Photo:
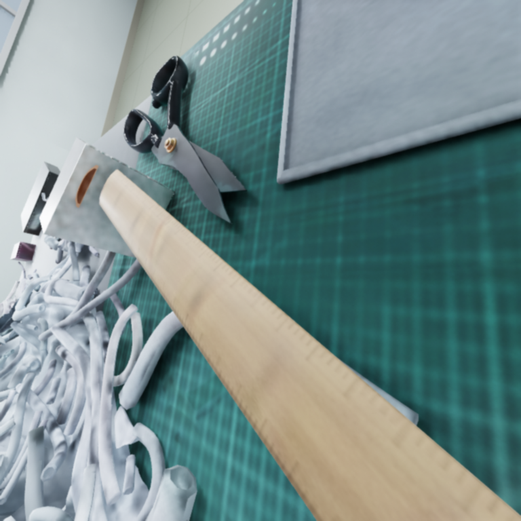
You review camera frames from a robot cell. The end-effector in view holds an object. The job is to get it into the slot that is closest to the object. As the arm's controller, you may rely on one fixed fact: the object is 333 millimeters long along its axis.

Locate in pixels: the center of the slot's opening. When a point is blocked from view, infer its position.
(84, 185)

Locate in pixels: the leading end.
(106, 186)

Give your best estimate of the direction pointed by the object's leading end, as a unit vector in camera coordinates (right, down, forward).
[-0.63, -0.46, 0.63]

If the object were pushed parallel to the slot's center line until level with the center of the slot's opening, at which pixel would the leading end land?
(100, 180)

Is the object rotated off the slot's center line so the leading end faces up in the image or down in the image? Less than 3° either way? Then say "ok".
ok

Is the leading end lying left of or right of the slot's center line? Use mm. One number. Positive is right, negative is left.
10

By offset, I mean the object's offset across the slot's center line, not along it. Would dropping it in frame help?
Yes

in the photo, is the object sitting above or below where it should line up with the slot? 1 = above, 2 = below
1

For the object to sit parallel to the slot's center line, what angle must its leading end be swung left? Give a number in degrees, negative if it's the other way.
1

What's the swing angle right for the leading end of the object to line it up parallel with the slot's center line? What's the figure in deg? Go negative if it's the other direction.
-1
